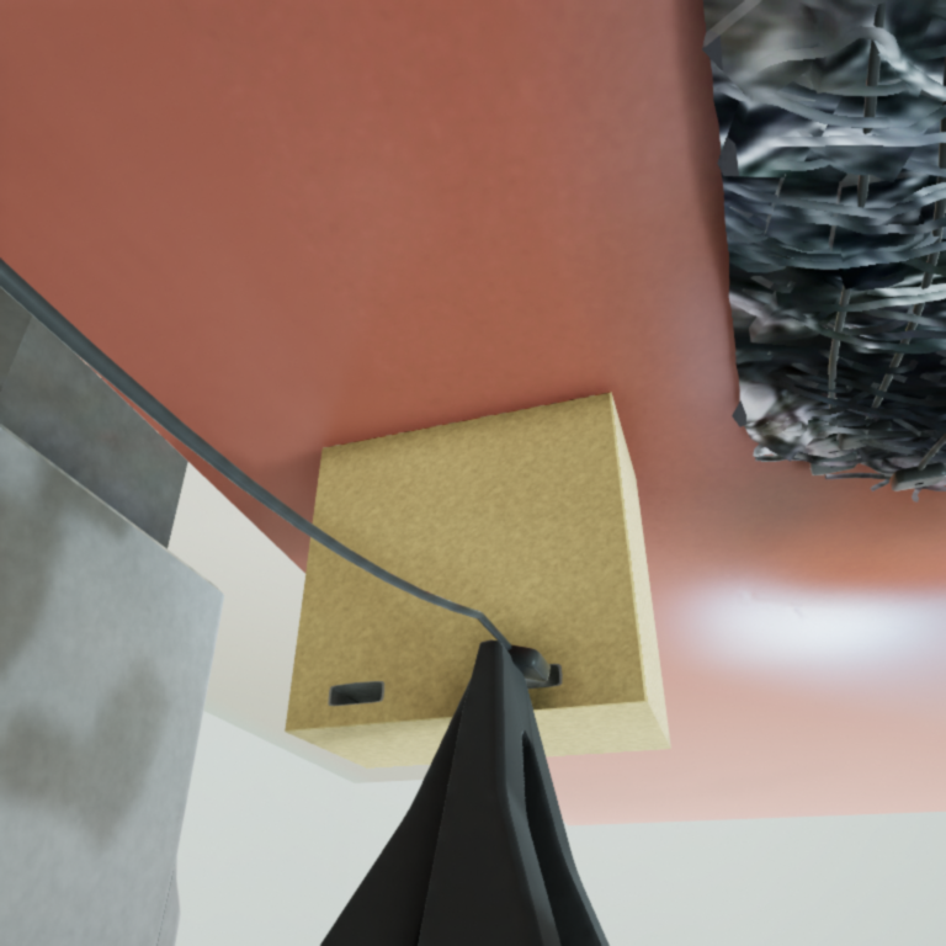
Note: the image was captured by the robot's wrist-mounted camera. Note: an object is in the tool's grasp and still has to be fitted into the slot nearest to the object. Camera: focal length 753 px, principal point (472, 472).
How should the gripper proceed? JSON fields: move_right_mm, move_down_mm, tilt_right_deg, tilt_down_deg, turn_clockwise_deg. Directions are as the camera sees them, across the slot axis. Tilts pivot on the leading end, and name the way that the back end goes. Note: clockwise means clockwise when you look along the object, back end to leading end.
{"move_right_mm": 0.1, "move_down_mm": 0.1, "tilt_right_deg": 1, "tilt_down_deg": 0, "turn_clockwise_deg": -15}

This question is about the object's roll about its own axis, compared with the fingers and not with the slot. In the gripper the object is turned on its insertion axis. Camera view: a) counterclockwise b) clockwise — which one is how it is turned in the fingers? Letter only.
b

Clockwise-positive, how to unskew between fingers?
-17°

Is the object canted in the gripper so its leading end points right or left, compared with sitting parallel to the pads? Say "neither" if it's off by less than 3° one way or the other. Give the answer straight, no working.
neither
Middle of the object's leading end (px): (523, 670)
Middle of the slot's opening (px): (529, 676)
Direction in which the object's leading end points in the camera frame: [0.33, 0.50, 0.80]
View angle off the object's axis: 23°
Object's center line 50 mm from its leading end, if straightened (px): (426, 560)
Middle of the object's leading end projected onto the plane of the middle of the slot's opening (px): (529, 676)
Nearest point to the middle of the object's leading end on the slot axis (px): (524, 670)
